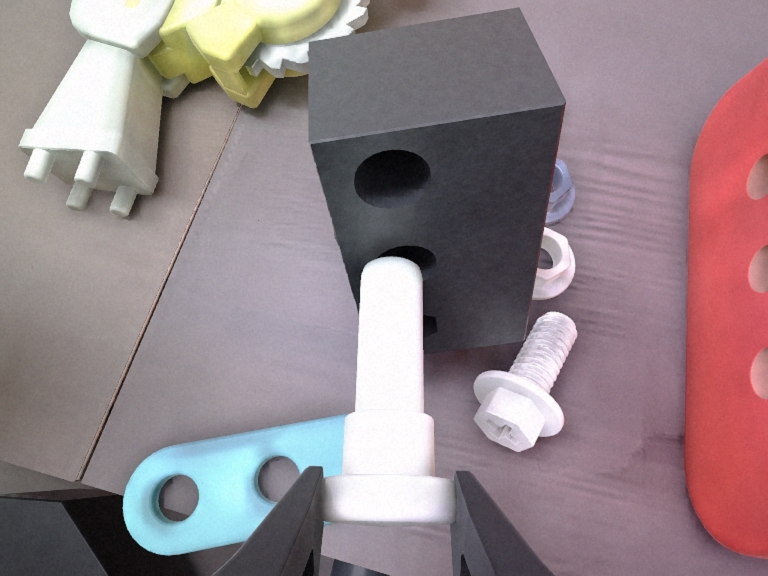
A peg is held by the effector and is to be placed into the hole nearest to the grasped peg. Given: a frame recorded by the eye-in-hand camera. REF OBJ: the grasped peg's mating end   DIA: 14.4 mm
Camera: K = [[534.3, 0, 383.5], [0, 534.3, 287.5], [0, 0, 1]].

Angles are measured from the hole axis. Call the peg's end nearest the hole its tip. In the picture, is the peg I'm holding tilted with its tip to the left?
No

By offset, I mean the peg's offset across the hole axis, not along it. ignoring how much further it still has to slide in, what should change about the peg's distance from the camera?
make it farther

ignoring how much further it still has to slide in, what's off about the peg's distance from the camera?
it's too close

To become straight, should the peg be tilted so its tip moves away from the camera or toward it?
It should be tilted so its tip moves away from the camera.

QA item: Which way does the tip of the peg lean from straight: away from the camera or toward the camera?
The tip leans 12° toward the camera.

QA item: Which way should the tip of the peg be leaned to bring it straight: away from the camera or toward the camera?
The tip should be leaned 12° away from the camera.

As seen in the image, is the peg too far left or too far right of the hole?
Too far left

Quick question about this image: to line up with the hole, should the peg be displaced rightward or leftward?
It should be displaced rightward.

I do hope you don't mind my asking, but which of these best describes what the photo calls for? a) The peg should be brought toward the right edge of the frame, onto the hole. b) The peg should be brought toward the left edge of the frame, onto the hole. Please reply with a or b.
a
